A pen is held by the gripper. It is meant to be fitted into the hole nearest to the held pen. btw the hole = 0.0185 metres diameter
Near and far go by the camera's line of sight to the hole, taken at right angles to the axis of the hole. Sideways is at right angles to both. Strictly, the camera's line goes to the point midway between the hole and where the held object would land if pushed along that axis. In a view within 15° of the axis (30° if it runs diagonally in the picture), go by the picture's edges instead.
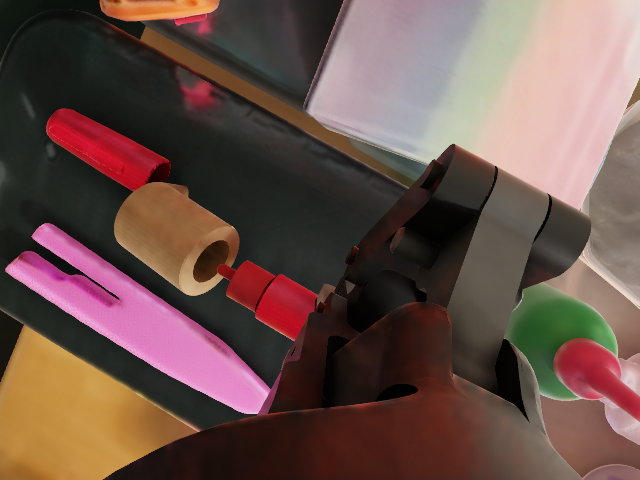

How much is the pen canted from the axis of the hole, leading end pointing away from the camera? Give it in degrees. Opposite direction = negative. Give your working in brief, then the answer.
Leading end at [218, 266]
30 mm back along its center line: [286, 306]
If it were straight, that would be at [279, 309]
The difference has a component of 6.1 px farther from the camera
At about 1.02 px/mm, that's 6.1 / 1.02 = 6.0 mm
Its back end leans asin(6.0 / 30) = 12° that way, so its leading end points closer to the camera
=> -12
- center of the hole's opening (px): [211, 261]
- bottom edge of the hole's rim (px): [196, 281]
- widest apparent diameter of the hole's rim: 49 px
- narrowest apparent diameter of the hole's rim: 25 px
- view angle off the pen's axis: 72°
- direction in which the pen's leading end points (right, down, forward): [-0.86, -0.47, 0.17]
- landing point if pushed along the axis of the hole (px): [213, 263]
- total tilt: 12°
